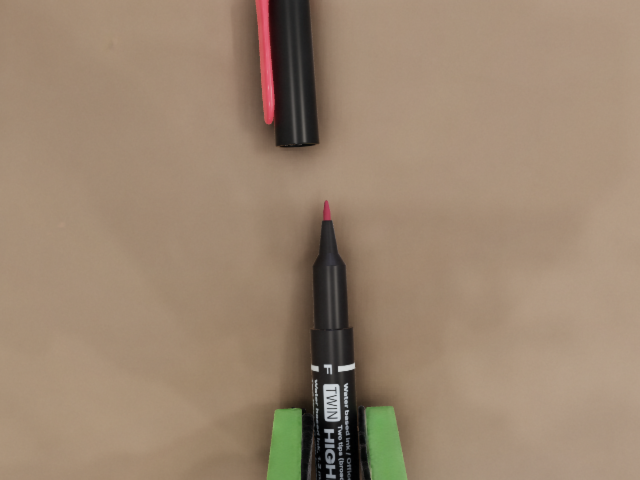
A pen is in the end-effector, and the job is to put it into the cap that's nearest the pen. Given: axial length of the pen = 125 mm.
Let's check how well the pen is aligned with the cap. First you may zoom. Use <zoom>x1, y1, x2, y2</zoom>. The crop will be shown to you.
<zoom>230, 90, 450, 310</zoom>
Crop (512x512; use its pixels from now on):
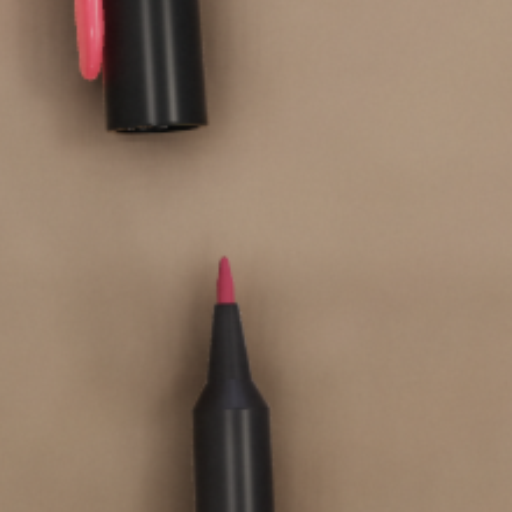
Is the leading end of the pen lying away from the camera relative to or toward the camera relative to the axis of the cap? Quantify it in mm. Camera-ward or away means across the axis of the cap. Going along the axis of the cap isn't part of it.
Hard to tell from this view: probably between 6 mm toward and 7 mm away. I'd look again from closer, or from another side.
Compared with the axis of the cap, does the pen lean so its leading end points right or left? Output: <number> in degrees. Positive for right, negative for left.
+1
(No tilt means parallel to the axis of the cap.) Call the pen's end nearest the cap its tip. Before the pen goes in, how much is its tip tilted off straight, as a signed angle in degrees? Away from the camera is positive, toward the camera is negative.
+6°
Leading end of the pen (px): (224, 256)
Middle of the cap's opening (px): (157, 129)
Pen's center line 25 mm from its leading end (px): (233, 490)
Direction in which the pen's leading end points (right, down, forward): [-0.04, -1.00, 0.03]
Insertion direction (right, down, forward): [-0.06, -1.00, -0.07]
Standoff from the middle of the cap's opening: 14 mm
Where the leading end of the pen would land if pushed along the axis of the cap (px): (216, 127)
